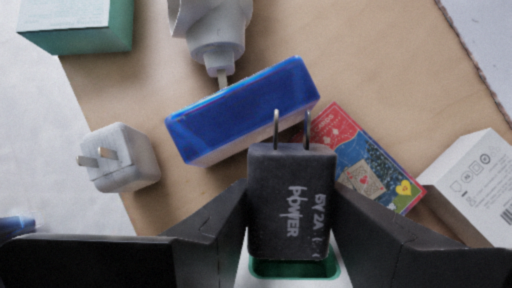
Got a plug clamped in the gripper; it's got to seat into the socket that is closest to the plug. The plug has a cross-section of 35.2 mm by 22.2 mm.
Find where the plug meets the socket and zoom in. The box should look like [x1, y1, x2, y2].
[200, 48, 440, 288]
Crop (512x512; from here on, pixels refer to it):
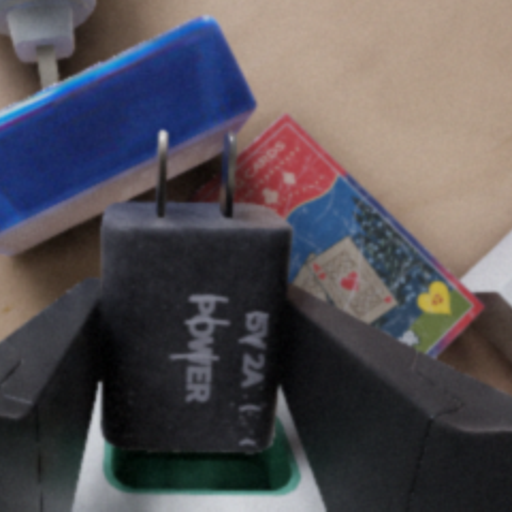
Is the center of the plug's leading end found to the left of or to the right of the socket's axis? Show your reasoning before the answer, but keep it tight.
Leading end at [183, 419], socket at [196, 443]
Gap along the axis ≈ 5.3 mm
Pushed straight in, it lands at [182, 439]
Its miss has a component of 14.3 px left
Scale that way ≈ 4.67 px/mm
Offset = 14.3 / 4.67 = 3.1 mm
Final answer: Left
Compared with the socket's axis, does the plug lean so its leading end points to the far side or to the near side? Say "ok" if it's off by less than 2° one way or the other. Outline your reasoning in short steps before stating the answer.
If it were straight, the plug would be seen about 49° from end-on
It's seen about 55° from end-on
Its tail end leans 55 - 49 = 6° to the far side, so its leading end points to the near side
Final answer: Near side
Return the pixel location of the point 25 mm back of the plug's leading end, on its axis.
[188, 311]
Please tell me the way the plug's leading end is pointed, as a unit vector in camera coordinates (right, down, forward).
[-0.01, 0.97, 0.22]
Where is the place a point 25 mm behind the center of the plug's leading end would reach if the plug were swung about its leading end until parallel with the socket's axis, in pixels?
[187, 317]
